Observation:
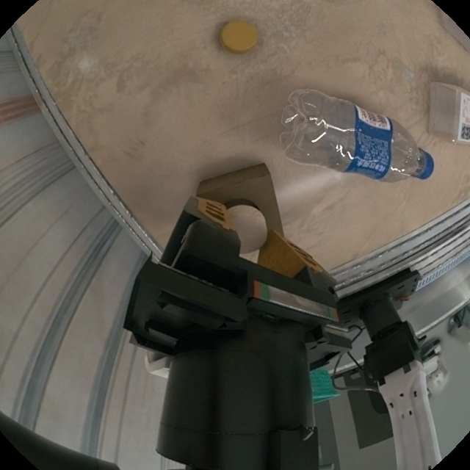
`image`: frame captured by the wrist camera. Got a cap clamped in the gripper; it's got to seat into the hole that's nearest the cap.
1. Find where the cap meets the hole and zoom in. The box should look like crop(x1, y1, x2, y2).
crop(190, 150, 290, 250)
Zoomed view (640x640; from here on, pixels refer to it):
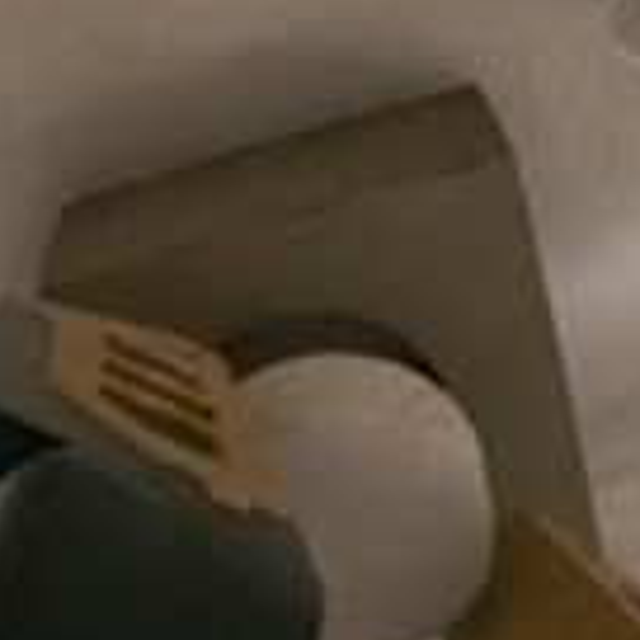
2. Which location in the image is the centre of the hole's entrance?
[314, 433]
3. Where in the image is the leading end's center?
[332, 486]
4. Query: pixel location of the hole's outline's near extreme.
[303, 310]
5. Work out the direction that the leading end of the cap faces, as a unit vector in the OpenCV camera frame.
[-0.01, -0.59, 0.81]
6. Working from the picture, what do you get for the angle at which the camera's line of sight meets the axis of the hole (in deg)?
32°
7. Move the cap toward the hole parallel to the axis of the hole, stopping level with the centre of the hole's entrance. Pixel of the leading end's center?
[324, 403]
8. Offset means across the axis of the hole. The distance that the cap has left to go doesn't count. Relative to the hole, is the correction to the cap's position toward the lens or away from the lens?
Away from the lens
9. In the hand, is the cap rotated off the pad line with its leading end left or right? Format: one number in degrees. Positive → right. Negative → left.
-2
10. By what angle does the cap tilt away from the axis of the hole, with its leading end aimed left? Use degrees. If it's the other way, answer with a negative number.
-1
